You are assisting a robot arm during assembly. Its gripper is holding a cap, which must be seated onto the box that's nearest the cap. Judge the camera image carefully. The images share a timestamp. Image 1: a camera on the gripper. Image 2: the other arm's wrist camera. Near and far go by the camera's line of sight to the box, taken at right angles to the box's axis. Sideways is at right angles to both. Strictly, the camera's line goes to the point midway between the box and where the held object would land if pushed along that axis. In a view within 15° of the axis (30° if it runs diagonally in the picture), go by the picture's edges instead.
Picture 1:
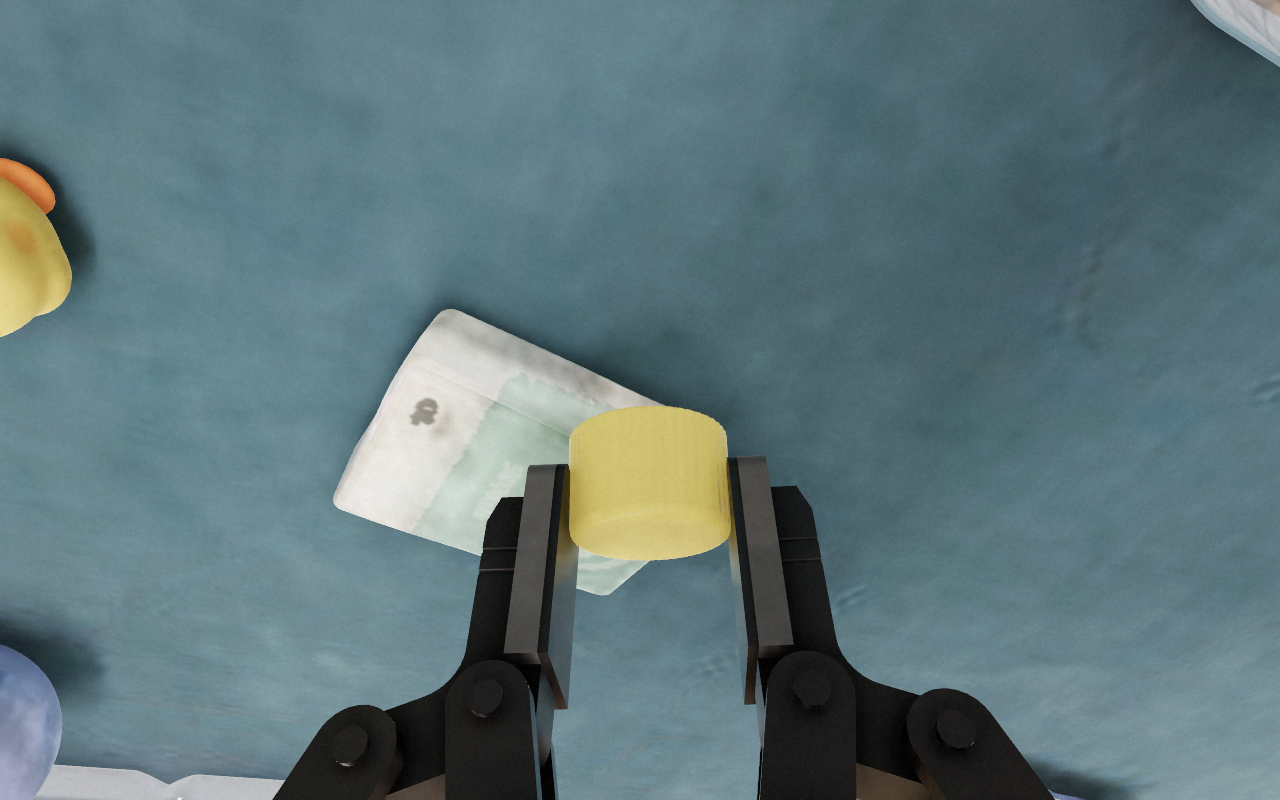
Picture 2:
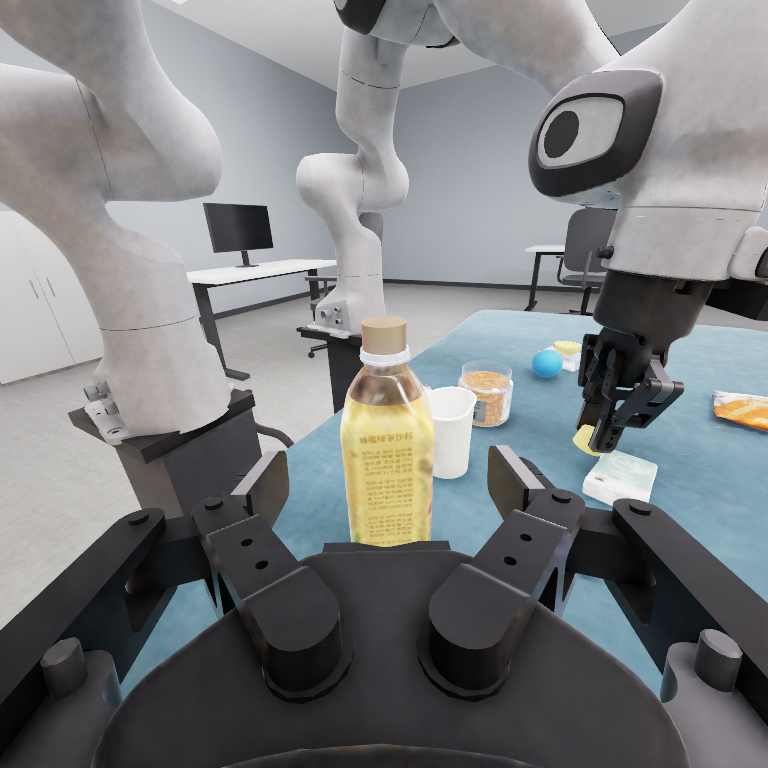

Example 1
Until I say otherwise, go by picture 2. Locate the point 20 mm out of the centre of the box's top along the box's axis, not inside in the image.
[628, 454]
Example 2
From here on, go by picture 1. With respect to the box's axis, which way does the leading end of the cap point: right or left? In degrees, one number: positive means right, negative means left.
-2
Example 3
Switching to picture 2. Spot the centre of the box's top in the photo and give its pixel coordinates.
[623, 470]
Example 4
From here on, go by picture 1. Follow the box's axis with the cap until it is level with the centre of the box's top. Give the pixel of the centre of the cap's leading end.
[647, 412]
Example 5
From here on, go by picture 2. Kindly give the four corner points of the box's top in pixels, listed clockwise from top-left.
[604, 445], [659, 464], [646, 502], [585, 478]
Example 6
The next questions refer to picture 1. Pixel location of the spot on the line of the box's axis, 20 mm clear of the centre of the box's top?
[515, 578]
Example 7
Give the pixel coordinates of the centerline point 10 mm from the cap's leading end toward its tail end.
[649, 488]
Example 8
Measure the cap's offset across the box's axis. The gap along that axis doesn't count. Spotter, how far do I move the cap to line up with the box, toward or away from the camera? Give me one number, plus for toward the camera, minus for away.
-30 mm
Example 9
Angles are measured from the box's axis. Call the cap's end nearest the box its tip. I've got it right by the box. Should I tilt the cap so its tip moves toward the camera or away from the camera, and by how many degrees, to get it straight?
Tip away from the camera, 20°
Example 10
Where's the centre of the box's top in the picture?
[524, 502]
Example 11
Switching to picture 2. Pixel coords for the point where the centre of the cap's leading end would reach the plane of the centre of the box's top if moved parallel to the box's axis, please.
[584, 452]
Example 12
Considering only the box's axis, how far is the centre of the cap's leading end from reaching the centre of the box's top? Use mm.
8 mm
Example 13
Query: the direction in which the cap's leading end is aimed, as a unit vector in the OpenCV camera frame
[-0.31, 0.84, 0.44]
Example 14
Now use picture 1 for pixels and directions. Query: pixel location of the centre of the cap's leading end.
[647, 439]
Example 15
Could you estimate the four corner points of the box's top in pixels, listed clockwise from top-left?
[410, 365], [721, 496], [607, 604], [328, 509]
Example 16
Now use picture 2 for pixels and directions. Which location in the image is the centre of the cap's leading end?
[586, 446]
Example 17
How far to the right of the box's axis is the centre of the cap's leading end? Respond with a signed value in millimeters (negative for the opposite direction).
-37
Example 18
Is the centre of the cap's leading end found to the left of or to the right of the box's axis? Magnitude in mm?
left, 37 mm
